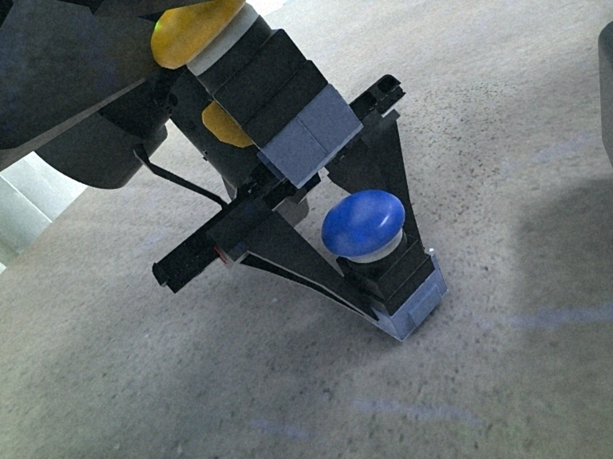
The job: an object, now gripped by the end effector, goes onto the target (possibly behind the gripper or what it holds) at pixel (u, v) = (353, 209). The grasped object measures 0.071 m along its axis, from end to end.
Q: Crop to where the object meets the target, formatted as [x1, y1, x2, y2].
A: [110, 0, 430, 320]
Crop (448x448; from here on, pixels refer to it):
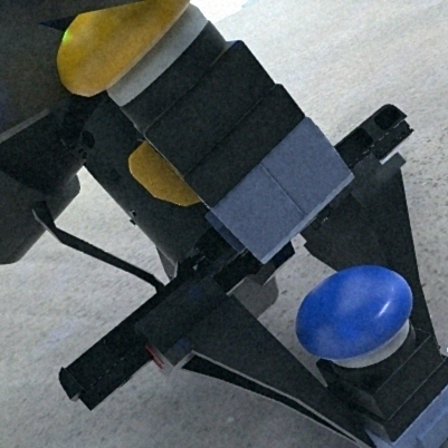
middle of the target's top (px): (341, 292)
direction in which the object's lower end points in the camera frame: [0.62, 0.61, 0.49]
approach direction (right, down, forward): [0.44, 0.70, 0.56]
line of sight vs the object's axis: 68°
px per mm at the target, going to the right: 3.1
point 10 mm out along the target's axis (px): (329, 269)
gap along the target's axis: 3.64 cm
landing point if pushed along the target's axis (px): (330, 298)
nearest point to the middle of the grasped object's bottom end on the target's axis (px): (294, 202)
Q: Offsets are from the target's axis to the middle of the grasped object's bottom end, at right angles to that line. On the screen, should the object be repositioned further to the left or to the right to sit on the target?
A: It should be repositioned further to the right.
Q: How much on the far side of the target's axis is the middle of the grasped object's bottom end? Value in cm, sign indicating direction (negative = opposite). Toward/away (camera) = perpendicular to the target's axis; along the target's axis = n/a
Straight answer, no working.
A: -0.03
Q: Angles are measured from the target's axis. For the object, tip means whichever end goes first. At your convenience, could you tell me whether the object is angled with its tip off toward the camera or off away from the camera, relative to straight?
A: Toward
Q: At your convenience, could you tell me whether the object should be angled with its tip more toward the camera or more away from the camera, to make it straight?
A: Away
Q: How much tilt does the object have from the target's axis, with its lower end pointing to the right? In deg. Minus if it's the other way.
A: 12
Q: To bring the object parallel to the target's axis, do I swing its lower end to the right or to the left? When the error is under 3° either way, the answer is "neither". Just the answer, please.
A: left
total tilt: 13°
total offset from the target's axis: 0.41 cm
